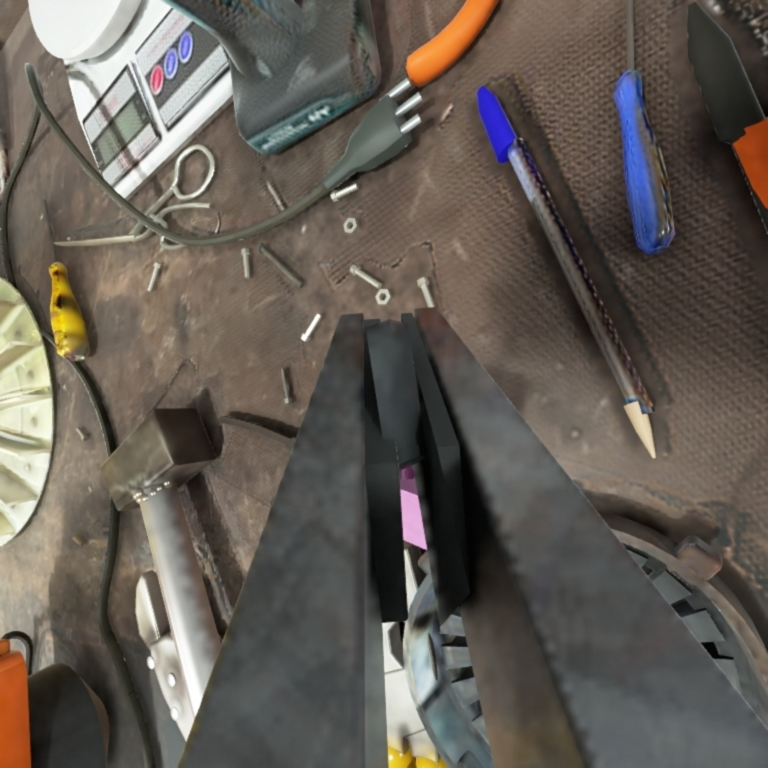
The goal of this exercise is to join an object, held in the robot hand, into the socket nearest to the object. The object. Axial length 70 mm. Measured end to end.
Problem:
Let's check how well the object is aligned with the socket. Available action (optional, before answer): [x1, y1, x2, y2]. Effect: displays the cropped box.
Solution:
[310, 360, 470, 520]
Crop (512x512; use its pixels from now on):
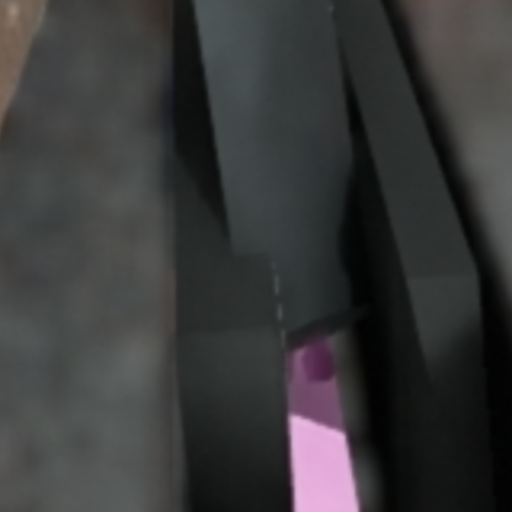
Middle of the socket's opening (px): (324, 356)
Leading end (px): (287, 375)
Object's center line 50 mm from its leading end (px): (261, 107)
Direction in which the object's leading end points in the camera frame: [0.06, 0.48, 0.88]
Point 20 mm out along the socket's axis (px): (313, 182)
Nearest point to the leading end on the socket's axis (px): (324, 348)
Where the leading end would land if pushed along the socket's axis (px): (288, 383)
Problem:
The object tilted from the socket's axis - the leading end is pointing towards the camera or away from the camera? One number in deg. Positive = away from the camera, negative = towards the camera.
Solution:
25.5
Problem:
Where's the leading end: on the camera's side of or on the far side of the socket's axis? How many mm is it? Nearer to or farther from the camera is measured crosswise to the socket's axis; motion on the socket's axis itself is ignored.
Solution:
Camera's side, 2.7 mm
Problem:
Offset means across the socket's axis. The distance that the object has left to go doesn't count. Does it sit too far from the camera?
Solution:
No.
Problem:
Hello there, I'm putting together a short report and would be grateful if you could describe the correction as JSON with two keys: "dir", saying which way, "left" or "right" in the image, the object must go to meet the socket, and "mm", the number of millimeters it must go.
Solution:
{"dir": "right", "mm": 3.3}
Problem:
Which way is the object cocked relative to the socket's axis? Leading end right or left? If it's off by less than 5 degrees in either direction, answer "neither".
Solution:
neither
